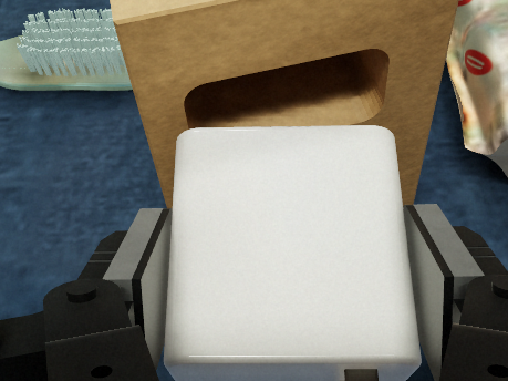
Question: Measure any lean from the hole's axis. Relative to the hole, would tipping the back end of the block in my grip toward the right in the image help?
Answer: Yes
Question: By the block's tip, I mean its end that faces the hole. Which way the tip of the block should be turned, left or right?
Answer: It should be turned to the left.
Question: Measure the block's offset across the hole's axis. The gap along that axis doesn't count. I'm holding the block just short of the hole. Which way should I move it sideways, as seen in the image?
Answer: Right.
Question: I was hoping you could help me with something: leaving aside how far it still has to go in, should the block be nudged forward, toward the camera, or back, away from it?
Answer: forward
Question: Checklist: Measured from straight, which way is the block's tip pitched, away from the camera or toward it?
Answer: The tip is pitched 7° toward the camera.
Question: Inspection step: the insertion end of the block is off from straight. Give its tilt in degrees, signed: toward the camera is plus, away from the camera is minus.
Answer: 7°
